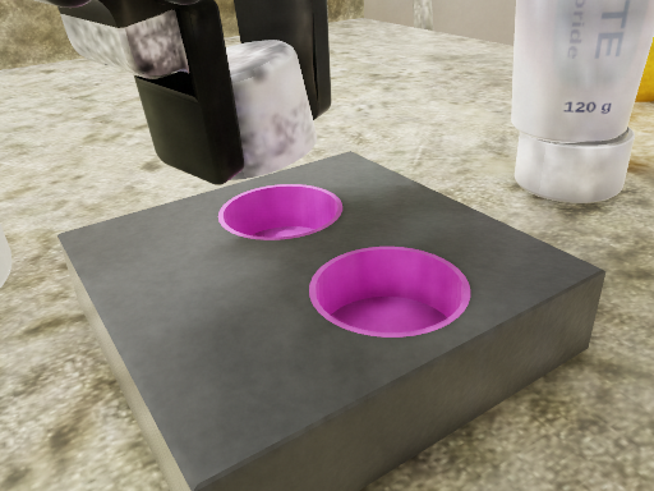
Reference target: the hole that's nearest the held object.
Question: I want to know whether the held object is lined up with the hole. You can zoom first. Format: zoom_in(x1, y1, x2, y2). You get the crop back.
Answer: zoom_in(120, 70, 450, 400)
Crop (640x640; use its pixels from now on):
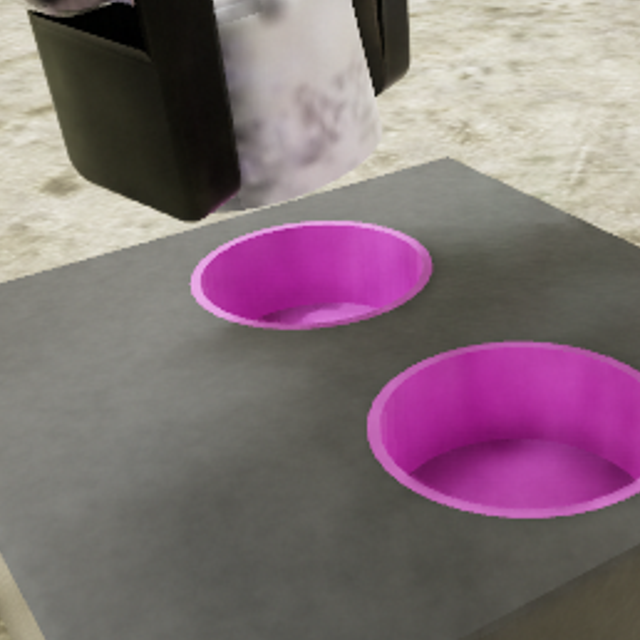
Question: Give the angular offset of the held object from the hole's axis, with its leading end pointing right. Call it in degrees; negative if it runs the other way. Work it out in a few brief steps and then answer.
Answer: Leading end at (270, 155)
10 mm back along its center line: (246, 79)
If it were straight, that would be at (261, 75)
The difference has a component of 15.4 px left
At about 8.48 px/mm, that's 15.4 / 8.48 = 1.8 mm
Its rear end leans asin(1.8 / 10) = 10° that way, so its leading end points right
So: +10
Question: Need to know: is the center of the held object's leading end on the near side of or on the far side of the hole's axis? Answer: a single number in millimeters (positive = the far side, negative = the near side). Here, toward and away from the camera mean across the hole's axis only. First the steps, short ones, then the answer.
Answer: Leading end at (270, 155), hole at (311, 270)
Gap along the axis ≈ 20.0 mm
Pushed straight in, it lands at (286, 298)
Its miss has a component of 25.8 px to the near side
Scale that way ≈ 3.3 px/mm
Offset = 25.8 / 3.3 = 7.8 mm
So: -7.8
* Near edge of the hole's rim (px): (318, 322)
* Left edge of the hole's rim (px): (200, 280)
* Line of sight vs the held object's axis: 68 deg
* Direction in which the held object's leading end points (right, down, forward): [0.22, 0.81, 0.54]
